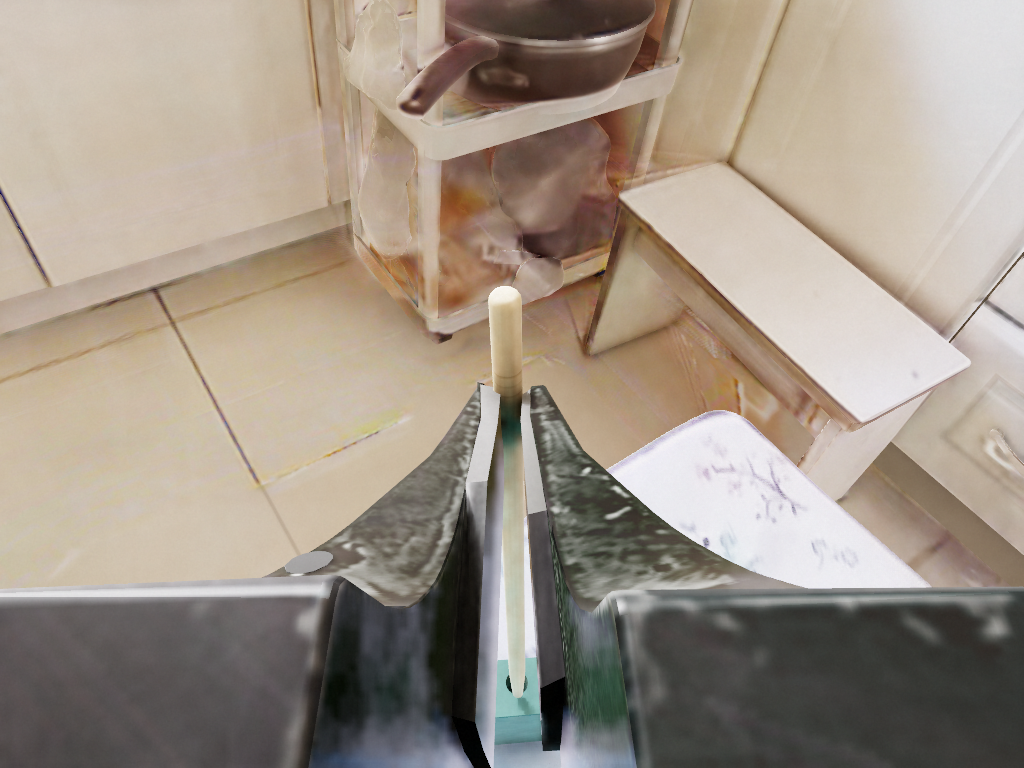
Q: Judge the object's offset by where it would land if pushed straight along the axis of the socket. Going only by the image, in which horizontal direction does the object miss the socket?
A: Rightward
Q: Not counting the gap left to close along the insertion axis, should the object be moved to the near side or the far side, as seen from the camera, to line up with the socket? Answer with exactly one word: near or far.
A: far
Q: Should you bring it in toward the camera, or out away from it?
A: Out away from it
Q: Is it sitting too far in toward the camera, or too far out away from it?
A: Too far in toward the camera
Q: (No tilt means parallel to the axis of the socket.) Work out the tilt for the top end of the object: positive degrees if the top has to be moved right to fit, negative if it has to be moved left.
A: +6.6°
